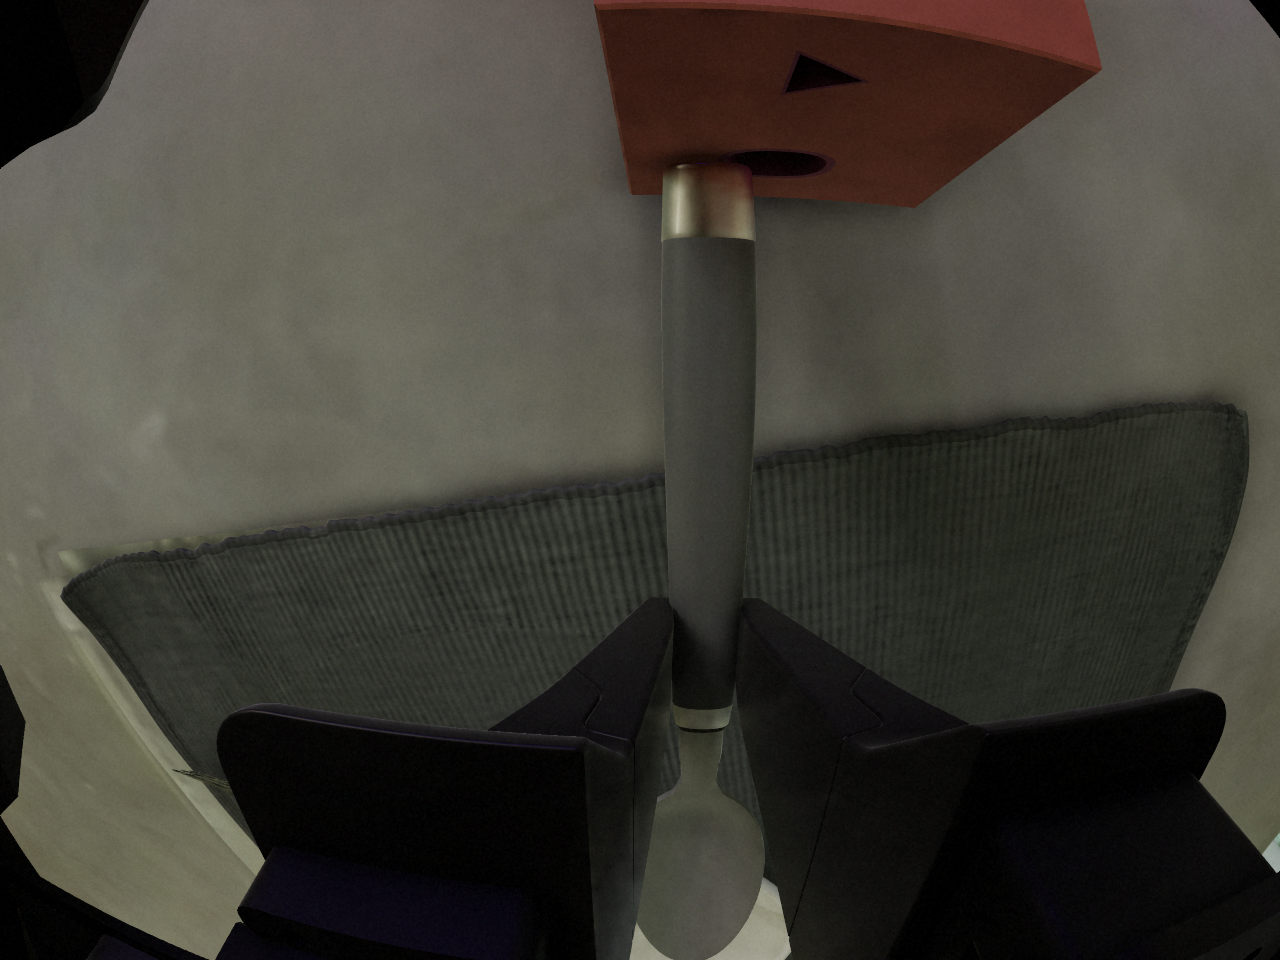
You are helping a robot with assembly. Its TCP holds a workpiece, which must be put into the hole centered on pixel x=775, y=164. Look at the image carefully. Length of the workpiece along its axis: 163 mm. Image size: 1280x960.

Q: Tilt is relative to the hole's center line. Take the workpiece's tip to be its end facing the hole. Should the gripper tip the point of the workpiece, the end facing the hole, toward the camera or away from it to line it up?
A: Away from it
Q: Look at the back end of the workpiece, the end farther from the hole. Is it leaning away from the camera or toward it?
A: Away
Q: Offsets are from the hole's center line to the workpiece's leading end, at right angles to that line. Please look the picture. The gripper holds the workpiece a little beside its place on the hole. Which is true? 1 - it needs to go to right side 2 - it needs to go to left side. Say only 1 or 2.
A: 1
